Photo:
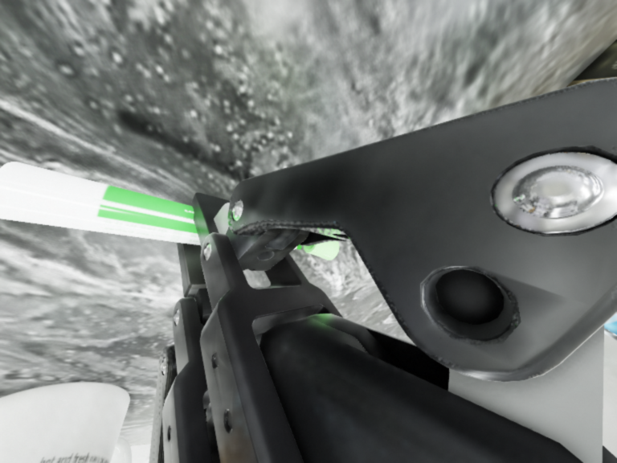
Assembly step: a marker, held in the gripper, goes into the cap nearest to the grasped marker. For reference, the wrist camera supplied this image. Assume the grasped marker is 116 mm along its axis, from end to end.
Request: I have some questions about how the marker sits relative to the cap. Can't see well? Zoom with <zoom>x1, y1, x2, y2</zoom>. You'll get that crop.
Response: <zoom>250, 190, 350, 290</zoom>
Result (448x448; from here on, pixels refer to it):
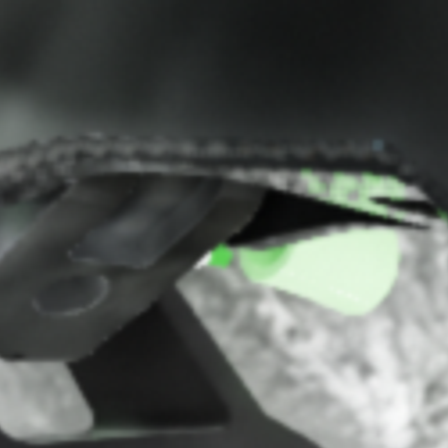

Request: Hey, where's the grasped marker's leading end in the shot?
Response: (225, 255)

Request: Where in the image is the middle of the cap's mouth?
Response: (268, 231)

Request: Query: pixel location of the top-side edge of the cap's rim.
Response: (280, 195)

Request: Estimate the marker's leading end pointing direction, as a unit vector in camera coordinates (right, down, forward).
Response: [0.70, 0.20, 0.69]

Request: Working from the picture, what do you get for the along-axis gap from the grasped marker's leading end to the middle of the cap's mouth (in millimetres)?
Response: 8.2 mm

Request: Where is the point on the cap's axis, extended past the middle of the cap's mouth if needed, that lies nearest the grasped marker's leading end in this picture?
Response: (229, 218)

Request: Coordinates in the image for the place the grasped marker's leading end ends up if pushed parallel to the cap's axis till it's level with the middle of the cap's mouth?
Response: (265, 268)

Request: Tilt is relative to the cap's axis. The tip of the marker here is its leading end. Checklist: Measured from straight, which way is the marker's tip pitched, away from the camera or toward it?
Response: The tip is pitched 10° away from the camera.

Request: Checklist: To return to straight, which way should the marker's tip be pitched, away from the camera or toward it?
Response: The tip should be pitched 10° toward the camera.

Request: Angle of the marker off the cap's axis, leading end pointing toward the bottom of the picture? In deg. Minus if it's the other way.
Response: -5

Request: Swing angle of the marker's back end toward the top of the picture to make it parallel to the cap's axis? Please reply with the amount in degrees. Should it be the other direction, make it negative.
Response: 5
